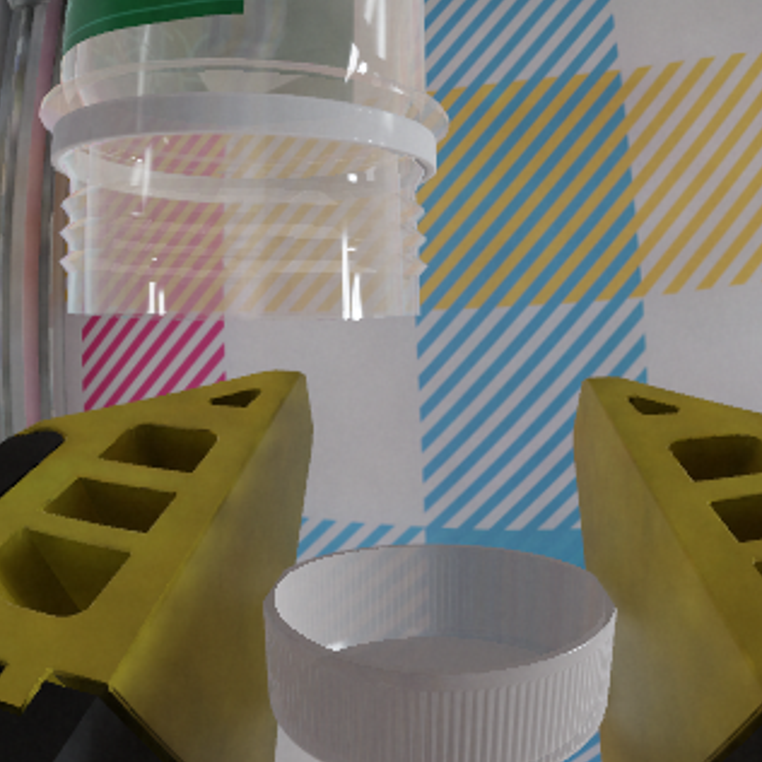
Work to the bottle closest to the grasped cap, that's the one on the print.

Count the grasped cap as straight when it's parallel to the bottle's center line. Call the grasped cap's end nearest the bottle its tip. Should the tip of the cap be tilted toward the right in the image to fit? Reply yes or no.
no
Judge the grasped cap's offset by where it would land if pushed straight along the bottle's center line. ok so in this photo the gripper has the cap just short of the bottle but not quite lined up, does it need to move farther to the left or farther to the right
farther to the left
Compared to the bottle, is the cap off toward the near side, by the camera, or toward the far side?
Toward the far side, 8.0 mm.
